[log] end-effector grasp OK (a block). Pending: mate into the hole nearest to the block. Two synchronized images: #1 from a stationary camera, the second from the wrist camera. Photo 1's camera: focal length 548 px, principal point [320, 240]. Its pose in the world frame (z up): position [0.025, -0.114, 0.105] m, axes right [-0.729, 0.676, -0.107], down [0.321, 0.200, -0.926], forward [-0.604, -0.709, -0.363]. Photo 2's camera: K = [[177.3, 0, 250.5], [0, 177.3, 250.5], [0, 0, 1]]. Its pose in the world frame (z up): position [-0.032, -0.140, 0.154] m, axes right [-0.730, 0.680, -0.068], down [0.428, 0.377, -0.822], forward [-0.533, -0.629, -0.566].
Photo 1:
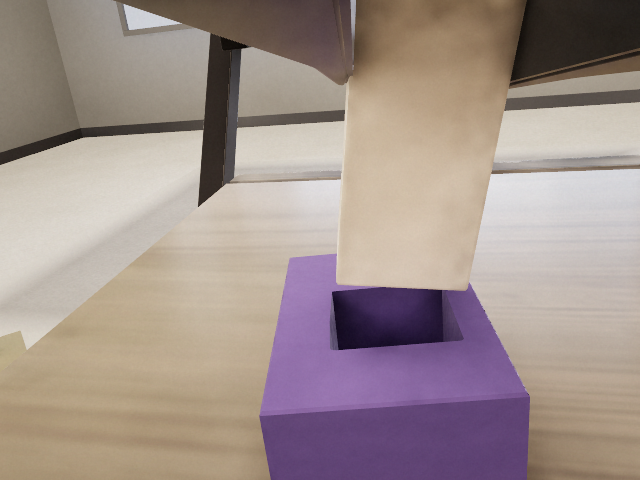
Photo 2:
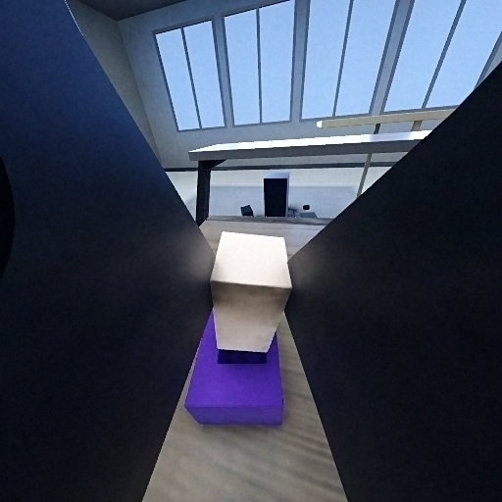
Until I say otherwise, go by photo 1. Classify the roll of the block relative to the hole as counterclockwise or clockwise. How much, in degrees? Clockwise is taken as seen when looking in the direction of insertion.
1 degree clockwise
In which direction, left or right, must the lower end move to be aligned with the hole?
Left
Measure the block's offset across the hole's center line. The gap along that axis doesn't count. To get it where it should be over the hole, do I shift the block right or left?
left
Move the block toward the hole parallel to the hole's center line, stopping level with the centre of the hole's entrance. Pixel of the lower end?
[399, 312]
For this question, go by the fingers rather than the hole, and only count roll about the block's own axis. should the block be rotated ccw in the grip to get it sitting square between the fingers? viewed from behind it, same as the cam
yes
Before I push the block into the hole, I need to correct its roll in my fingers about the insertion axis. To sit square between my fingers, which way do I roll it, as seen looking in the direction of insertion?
Counterclockwise
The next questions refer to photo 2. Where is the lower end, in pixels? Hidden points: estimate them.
[244, 326]
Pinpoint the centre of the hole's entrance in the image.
[242, 339]
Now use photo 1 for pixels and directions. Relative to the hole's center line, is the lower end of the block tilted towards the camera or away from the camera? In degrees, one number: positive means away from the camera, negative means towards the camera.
6
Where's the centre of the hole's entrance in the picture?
[390, 313]
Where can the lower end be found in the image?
[396, 258]
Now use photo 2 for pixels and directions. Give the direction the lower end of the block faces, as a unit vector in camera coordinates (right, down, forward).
[-0.10, 0.74, 0.66]
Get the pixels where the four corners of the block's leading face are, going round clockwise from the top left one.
[224, 304], [266, 308], [267, 353], [217, 349]
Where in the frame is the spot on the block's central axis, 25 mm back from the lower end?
[247, 305]
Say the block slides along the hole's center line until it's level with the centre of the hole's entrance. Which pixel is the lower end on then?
[246, 339]
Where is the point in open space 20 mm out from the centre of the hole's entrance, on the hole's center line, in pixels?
[239, 322]
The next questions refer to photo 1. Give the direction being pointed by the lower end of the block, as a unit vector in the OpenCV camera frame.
[-0.06, 0.88, 0.48]
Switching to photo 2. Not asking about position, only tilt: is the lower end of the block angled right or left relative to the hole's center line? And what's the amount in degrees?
8 degrees left
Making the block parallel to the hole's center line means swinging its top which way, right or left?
Left
